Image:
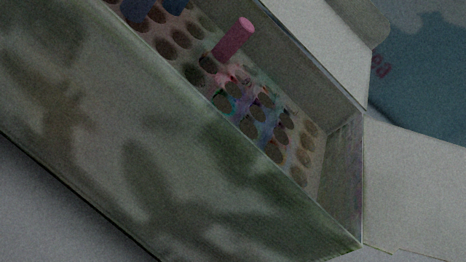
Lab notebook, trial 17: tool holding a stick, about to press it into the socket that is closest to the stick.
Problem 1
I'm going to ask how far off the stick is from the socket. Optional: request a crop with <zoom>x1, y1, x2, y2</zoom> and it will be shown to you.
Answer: <zoom>60, 0, 160, 100</zoom>
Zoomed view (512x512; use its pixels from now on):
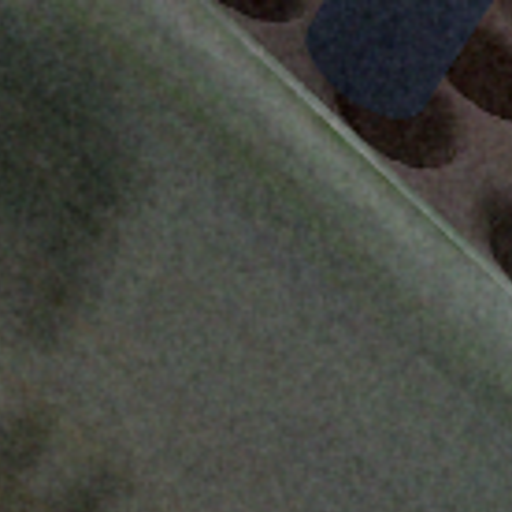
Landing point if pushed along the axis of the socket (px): (354, 90)
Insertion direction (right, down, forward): [-0.61, 0.52, 0.59]
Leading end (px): (367, 68)
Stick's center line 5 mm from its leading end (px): (401, 12)
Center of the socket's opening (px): (396, 120)
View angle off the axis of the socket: 57 deg
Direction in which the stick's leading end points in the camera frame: [-0.63, 0.52, 0.58]
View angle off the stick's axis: 58 deg
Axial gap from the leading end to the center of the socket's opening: 2.0 mm
